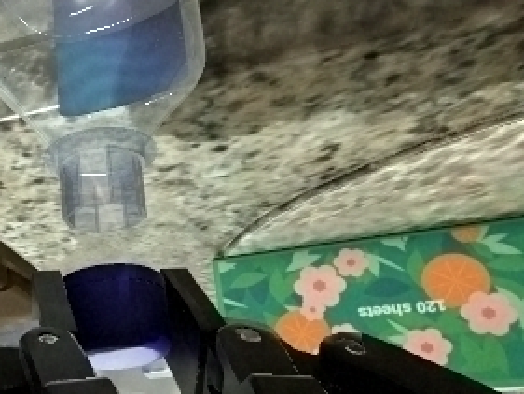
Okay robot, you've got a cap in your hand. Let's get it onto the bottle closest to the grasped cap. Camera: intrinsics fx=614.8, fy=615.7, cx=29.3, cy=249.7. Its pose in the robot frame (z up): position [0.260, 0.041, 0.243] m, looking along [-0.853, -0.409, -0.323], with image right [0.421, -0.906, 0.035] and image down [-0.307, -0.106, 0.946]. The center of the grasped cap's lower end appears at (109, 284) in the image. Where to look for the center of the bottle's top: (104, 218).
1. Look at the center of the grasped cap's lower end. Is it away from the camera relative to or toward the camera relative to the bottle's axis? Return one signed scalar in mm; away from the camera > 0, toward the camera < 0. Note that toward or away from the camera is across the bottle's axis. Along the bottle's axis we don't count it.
1.8
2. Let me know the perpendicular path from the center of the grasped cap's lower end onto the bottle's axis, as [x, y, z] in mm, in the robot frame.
[1.6, 0.9, 0.0]
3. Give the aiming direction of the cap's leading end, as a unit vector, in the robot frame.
[-0.09, -0.05, -0.99]
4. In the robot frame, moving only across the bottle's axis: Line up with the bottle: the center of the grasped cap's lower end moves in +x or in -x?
+x
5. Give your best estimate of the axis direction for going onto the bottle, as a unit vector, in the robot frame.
[0.00, 0.00, -1.00]
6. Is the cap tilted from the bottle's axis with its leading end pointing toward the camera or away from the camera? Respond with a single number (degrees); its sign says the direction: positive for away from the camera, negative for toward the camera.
6
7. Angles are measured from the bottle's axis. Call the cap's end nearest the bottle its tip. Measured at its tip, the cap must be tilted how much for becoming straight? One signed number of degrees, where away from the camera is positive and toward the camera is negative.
-6°
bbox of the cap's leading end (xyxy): [56, 262, 164, 303]
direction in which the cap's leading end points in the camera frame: [-0.03, -0.91, 0.42]
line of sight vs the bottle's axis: 69°
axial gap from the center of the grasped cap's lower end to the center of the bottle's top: 18.7 mm
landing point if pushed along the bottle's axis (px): (104, 220)
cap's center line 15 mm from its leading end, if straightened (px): (114, 339)
